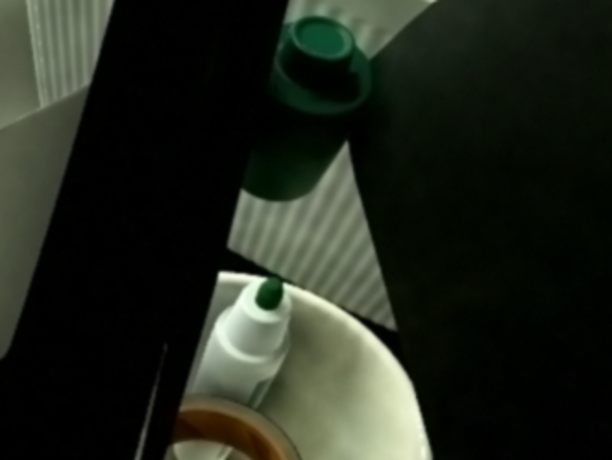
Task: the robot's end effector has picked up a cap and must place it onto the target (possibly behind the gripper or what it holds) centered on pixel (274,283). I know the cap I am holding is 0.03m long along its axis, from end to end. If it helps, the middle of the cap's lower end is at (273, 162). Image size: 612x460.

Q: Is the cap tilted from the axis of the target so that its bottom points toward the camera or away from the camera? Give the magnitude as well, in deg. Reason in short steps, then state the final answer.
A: Bottom at (273, 162)
20 mm back along its center line: (303, 83)
If it were straight, that would be at (303, 78)
The difference has a component of 4.4 px toward the camera
At about 4.39 px/mm, that's 4.4 / 4.39 = 1.0 mm
Its top leans asin(1.0 / 20) = 3° that way, so its bottom points away from the camera
So: 3° away

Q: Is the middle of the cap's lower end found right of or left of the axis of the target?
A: Left

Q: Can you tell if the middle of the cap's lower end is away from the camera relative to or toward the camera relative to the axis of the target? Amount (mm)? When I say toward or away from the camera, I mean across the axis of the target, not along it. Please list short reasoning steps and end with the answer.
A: Bottom at (273, 162), target at (274, 283)
Gap along the axis ≈ 30.1 mm
Pushed straight on, it lands at (240, 250)
Its miss has a component of 17.9 px away from the camera
Scale that way ≈ 4.07 px/mm
Offset = 17.9 / 4.07 = 4.4 mm
So: 4.4 mm away
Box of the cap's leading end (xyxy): [223, 123, 321, 204]
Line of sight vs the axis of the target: 31°
